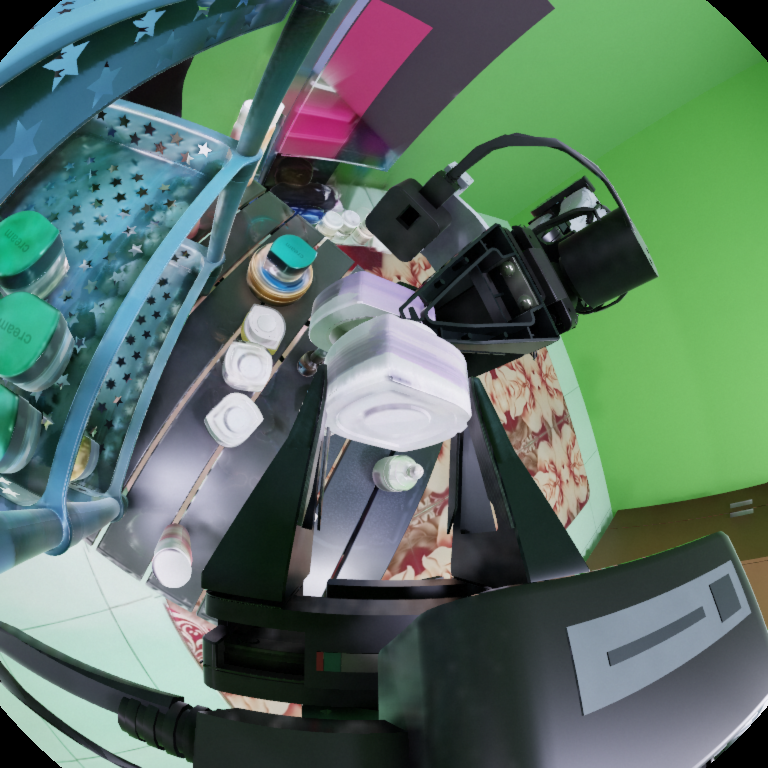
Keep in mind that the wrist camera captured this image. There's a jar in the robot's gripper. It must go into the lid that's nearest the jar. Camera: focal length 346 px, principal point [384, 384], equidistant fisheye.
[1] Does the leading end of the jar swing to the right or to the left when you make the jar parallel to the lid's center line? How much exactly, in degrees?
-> 0°

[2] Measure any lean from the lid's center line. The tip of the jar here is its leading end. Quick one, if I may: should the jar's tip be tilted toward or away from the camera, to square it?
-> Toward

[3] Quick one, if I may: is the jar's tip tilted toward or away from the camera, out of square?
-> Away

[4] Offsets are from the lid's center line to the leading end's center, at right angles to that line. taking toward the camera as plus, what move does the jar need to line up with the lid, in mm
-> -8 mm

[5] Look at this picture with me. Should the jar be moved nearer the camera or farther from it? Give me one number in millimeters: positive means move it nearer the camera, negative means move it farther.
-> -8 mm
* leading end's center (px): [395, 348]
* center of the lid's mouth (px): [373, 340]
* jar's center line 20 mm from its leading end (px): [396, 391]
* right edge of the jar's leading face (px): [439, 348]
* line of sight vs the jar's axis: 53°
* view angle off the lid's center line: 65°
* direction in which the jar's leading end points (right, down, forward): [0.00, -0.86, 0.51]
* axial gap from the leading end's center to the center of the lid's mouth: 7 mm
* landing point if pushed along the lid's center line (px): [395, 332]
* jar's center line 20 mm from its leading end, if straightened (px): [395, 395]
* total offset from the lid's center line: 13 mm
